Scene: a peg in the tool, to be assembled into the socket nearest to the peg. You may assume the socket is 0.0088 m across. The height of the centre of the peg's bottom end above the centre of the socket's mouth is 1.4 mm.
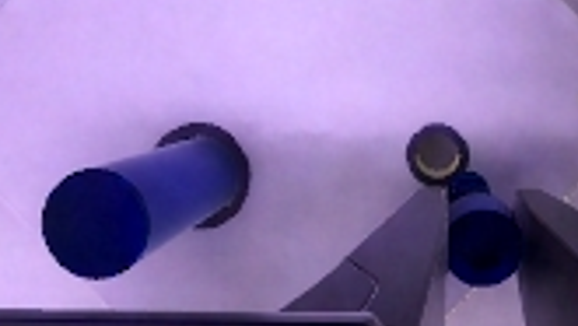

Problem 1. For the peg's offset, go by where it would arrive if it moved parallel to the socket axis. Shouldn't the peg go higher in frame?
Yes

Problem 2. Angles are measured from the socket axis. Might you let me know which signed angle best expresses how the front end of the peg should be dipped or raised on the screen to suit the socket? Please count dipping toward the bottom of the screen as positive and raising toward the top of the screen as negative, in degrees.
+8°

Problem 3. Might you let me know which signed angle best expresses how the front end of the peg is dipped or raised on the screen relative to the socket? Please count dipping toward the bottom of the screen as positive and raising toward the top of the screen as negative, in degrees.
-8°

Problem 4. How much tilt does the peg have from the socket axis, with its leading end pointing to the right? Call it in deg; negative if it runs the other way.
-2

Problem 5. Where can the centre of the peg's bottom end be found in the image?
[467, 190]

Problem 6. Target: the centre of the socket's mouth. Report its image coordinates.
[437, 155]

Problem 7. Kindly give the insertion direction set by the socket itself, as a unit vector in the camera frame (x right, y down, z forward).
[0.06, -0.02, 1.00]

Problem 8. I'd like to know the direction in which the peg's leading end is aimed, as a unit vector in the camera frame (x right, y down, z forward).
[0.02, -0.15, 0.99]

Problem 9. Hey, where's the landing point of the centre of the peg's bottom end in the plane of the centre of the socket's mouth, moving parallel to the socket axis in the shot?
[467, 189]

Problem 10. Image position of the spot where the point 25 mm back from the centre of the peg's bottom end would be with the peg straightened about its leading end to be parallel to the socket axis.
[475, 219]

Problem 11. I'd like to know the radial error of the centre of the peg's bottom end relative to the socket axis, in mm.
9 mm
